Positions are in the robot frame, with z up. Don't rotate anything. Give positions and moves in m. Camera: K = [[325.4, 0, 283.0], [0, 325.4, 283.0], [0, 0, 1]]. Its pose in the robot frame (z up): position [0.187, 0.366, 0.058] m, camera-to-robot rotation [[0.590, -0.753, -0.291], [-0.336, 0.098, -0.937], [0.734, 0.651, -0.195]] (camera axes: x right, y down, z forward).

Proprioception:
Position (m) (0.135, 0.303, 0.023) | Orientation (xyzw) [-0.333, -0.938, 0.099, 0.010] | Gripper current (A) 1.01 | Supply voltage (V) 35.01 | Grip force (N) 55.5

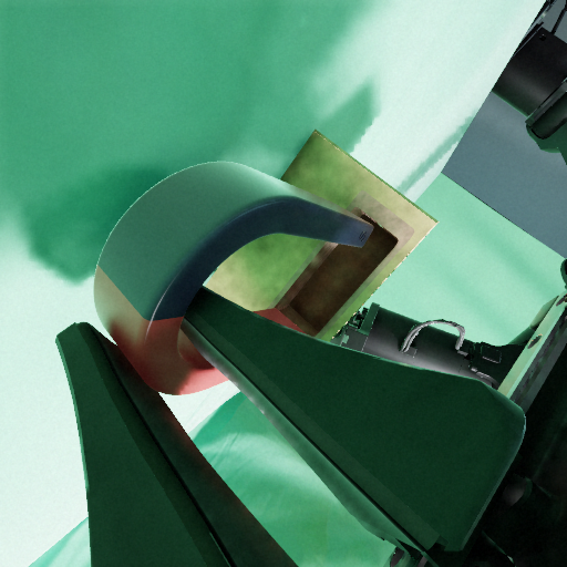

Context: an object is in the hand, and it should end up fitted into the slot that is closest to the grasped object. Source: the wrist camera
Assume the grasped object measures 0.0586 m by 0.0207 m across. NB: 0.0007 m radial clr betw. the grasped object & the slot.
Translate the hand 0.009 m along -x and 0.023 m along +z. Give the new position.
(0.126, 0.303, 0.046)

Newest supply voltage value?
35.01 V
